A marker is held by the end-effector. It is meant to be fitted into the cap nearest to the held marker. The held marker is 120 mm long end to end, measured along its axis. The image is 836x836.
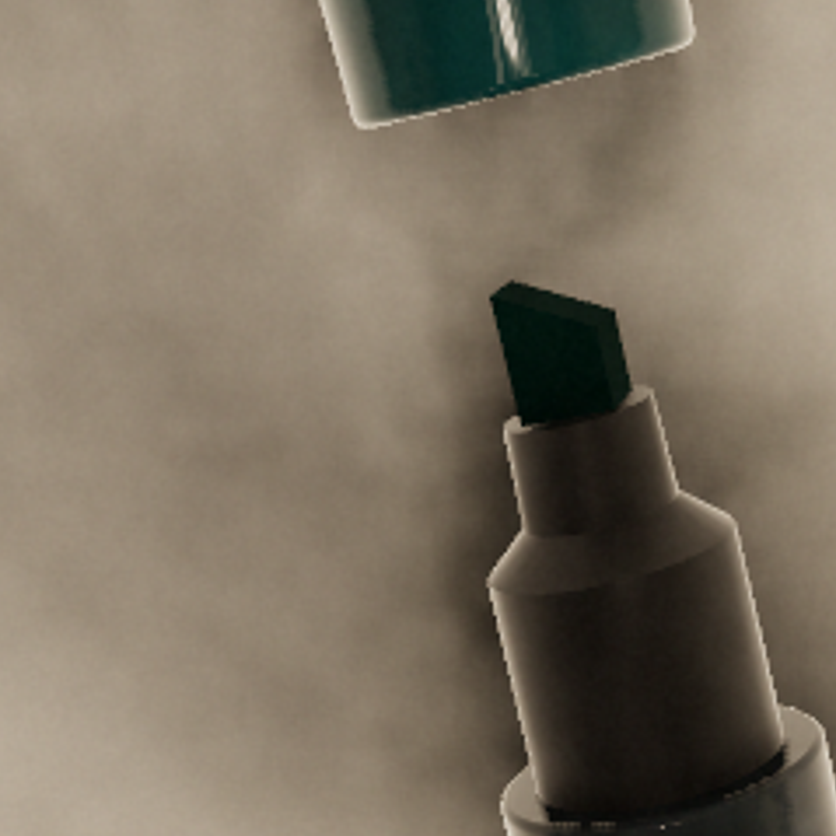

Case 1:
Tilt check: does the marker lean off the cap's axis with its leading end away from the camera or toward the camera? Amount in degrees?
toward, 2.7 degrees
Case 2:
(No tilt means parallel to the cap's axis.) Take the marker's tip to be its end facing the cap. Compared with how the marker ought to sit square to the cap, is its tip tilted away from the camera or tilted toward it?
Toward it
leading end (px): (530, 281)
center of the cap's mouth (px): (524, 86)
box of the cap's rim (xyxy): [384, 51, 666, 122]
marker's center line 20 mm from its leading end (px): (626, 686)
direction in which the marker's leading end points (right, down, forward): [-0.25, -0.89, -0.38]
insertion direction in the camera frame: [-0.23, -0.91, -0.34]
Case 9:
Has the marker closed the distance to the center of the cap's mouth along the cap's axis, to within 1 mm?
no
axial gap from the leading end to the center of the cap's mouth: 8.2 mm
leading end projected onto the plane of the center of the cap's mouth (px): (489, 98)
